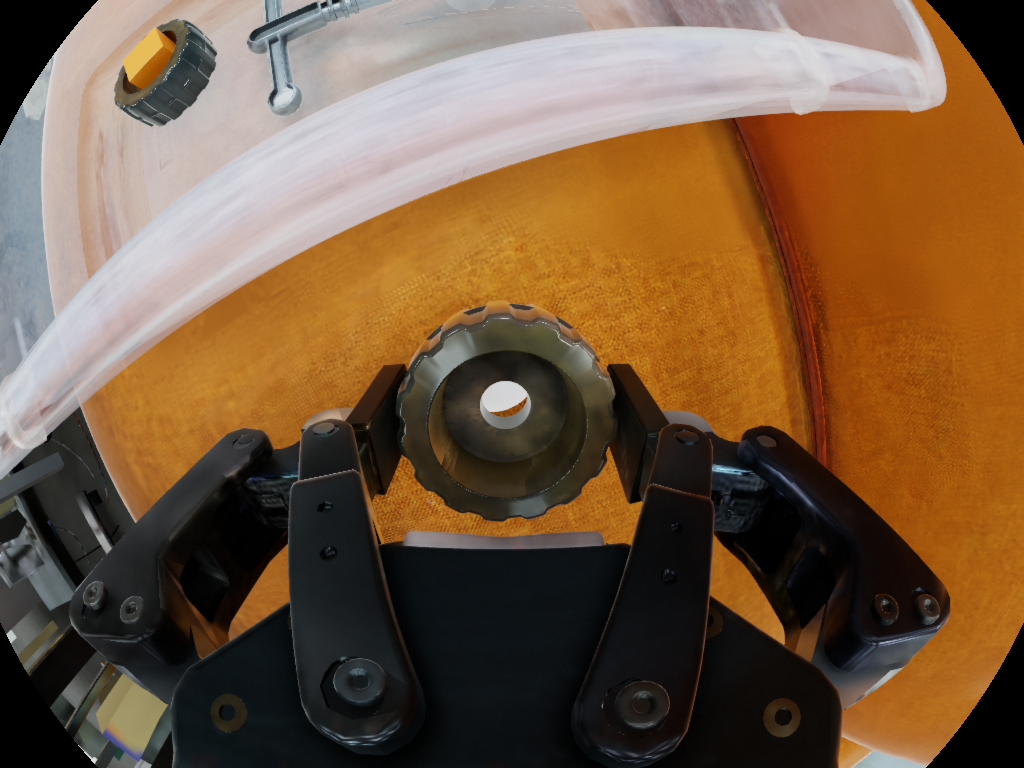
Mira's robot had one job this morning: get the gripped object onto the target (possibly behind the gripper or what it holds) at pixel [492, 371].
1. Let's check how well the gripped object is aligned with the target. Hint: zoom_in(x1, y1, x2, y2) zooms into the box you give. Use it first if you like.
zoom_in(330, 230, 640, 540)
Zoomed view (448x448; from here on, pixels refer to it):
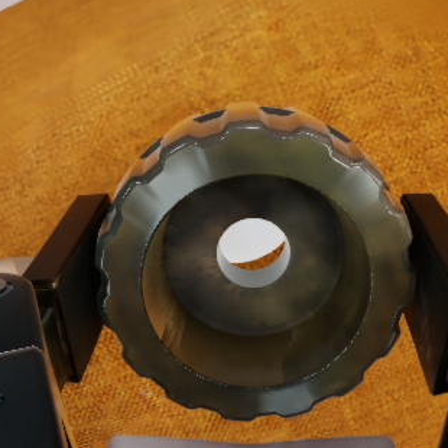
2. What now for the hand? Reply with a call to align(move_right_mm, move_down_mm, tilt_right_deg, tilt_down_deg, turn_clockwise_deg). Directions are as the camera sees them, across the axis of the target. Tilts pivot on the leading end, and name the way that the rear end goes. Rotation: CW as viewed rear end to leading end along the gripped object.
align(-3.8, -7.1, 1, -3, 0)
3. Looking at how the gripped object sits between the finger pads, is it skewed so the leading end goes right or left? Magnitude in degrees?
left, 3°
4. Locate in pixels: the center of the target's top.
(234, 204)
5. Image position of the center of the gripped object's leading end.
(251, 237)
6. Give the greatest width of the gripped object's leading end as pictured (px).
265 px
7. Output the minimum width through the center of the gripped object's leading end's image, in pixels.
253 px
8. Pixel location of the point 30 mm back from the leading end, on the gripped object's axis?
(256, 286)
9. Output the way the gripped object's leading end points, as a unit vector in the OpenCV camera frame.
[-0.05, -0.26, 0.96]
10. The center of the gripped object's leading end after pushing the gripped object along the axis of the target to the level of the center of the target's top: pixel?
(251, 234)
